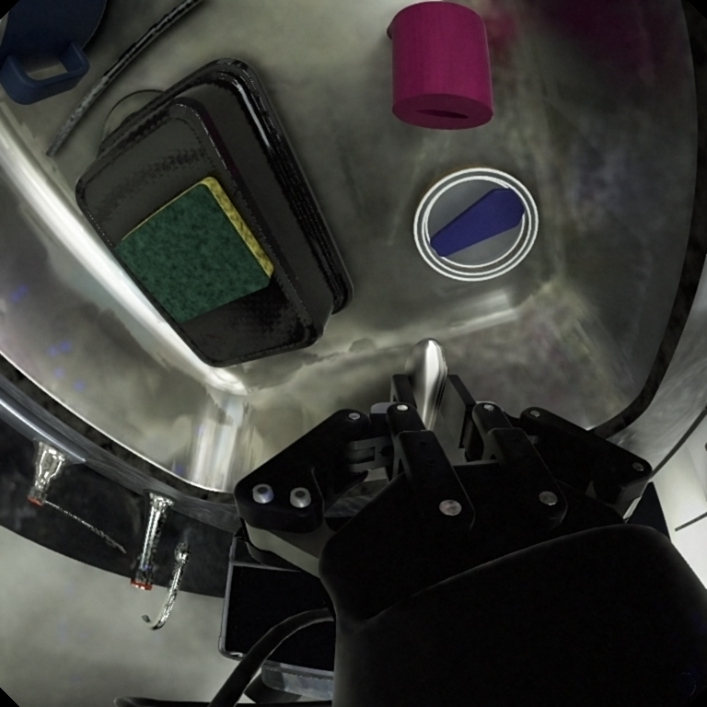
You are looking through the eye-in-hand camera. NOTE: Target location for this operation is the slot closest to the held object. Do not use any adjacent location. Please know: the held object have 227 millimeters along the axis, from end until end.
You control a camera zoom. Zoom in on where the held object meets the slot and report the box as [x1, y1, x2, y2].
[200, 50, 640, 490]
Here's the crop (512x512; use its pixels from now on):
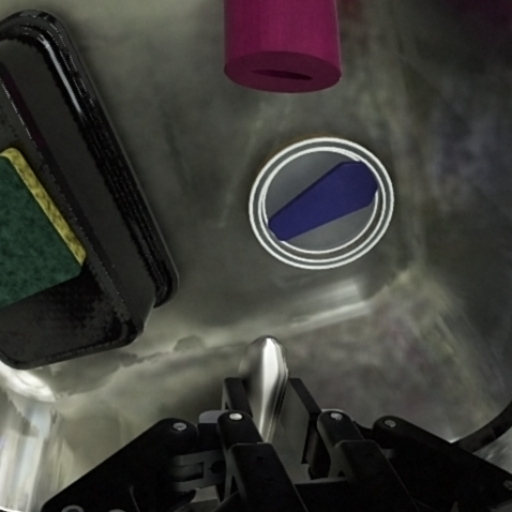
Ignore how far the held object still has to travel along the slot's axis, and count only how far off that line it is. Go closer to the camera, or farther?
Closer.
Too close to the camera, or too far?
Too far.
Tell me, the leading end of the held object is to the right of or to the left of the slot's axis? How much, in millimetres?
left, 2.1 mm
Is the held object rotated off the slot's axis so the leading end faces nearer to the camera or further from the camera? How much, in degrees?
further, 2°
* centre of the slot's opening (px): (282, 74)
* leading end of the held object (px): (268, 336)
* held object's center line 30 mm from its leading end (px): (260, 403)
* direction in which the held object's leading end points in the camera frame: [0.04, -0.95, -0.30]
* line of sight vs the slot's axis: 67°
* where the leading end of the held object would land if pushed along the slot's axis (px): (277, 78)
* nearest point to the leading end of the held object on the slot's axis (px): (273, 340)
